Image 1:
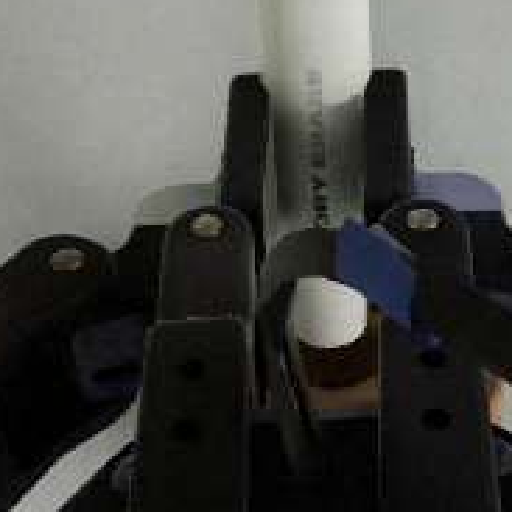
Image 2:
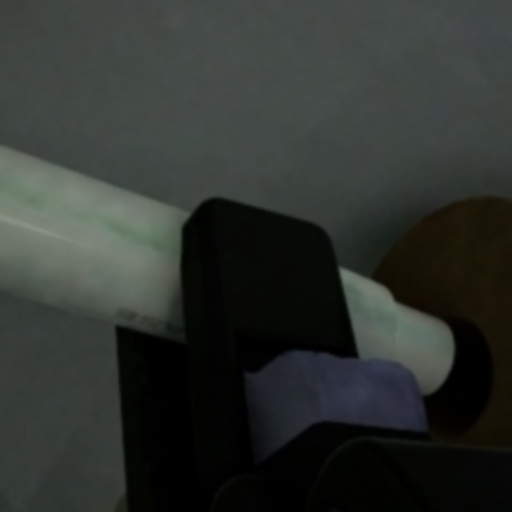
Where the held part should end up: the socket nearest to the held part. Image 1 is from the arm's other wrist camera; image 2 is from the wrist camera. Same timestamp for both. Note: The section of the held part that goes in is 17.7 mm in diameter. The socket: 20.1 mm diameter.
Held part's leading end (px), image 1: [329, 328]
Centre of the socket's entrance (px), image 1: [333, 350]
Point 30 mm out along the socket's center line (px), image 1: [325, 216]
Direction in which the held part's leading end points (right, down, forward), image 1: [0.05, 0.88, 0.47]
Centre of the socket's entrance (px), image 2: [447, 376]
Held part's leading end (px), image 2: [430, 358]
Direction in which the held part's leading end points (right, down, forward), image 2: [0.84, 0.32, 0.44]
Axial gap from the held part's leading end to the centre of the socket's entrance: 2.2 mm
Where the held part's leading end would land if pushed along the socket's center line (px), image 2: [440, 360]
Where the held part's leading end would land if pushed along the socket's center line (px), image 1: [329, 337]

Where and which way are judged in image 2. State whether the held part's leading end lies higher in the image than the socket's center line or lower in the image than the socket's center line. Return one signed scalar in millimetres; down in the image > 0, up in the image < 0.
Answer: -2.4

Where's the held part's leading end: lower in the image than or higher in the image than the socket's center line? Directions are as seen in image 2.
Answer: Higher

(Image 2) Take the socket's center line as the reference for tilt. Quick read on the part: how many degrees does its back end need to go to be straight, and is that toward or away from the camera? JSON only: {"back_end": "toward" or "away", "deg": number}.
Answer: {"back_end": "toward", "deg": 4}

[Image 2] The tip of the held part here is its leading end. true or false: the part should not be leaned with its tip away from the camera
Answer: false

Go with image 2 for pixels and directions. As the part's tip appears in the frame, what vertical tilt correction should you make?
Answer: Tip tilted up

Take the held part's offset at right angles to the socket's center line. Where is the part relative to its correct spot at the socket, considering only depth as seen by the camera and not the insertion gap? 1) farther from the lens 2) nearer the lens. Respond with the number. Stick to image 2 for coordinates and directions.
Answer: 1

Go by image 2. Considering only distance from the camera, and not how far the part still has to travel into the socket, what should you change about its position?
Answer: Move it closer to the camera
